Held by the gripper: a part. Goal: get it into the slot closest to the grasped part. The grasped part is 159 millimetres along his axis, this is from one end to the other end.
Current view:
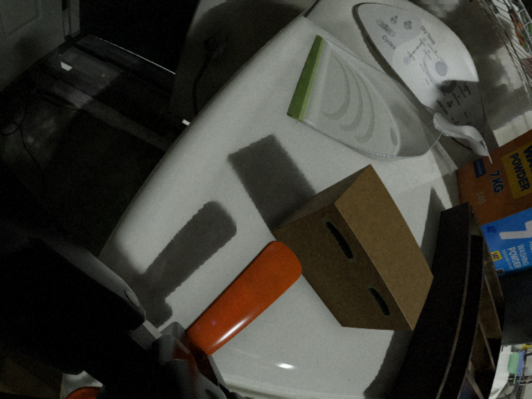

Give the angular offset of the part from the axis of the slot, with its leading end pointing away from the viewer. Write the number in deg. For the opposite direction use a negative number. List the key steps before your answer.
If it were straight, the part would be seen about 60° from end-on
It's seen about 67° from end-on
Its back end leans 67 - 60 = 7° away from the viewer, so its leading end points toward the viewer
Final answer: -7
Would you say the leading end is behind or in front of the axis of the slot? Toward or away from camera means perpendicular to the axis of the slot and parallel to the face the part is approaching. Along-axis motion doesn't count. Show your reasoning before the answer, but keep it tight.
Leading end at (292, 252), slot at (340, 240)
Gap along the axis ≈ 19.2 mm
Pushed straight in, it lands at (314, 229)
Its miss has a component of 9.0 px away from the viewer
Scale that way ≈ 1.24 px/mm
Offset = 9.0 / 1.24 = 7.3 mm
Final answer: Behind
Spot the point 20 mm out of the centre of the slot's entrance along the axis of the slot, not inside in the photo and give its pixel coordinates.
(318, 267)
